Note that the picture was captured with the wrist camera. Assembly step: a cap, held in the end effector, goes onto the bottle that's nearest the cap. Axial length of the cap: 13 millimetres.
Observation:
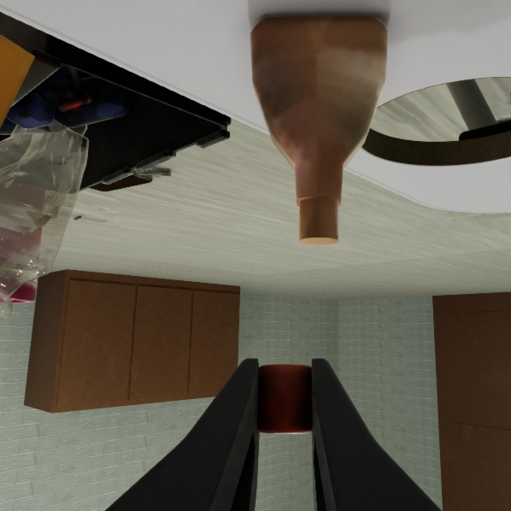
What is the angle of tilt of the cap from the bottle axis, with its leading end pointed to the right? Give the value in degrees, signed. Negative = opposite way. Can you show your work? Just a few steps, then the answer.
Leading end at (285, 366)
10 mm back along its center line: (285, 415)
If it were straight, that would be at (284, 414)
The difference has a component of 0.5 px to the right
At about 4.72 px/mm, that's 0.5 / 4.72 = 0.1 mm
Its back end leans asin(0.1 / 10) = 1° that way, so its leading end points to the left
So: -1
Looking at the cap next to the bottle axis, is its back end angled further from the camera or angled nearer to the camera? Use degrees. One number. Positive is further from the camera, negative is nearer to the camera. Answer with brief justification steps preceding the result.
If it were straight, the cap would be seen about 93° from end-on
It's seen about 85° from end-on
Its back end leans 93 - 85 = 8° nearer to the camera, so its leading end points further from the camera
So: -8
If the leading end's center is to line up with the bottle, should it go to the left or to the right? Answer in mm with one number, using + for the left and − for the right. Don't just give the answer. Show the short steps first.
Leading end at (285, 366), bottle at (318, 241)
Gap along the axis ≈ 28.3 mm
Pushed straight on, it lands at (286, 238)
Its miss has a component of 32.0 px to the left
Scale that way ≈ 4.31 px/mm
Offset = 32.0 / 4.31 = 7.4 mm
So: -7.4
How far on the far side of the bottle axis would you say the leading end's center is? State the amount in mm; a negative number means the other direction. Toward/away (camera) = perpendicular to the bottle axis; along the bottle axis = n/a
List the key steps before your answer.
Leading end at (285, 366), bottle at (318, 241)
Gap along the axis ≈ 28.3 mm
Pushed straight on, it lands at (286, 238)
Its miss has a component of 2.7 px nearer to the camera
Scale that way ≈ 0.8 px/mm
Offset = 2.7 / 0.8 = 3.4 mm
So: -3.4
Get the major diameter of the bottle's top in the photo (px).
39 px
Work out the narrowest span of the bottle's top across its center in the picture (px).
7 px
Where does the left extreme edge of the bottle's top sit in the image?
(298, 241)
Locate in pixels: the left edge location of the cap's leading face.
(256, 366)
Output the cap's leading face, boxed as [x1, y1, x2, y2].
[256, 363, 314, 368]
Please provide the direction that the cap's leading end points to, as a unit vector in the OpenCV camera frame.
[0.00, -0.94, 0.35]
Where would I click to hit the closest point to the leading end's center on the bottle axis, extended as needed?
(319, 365)
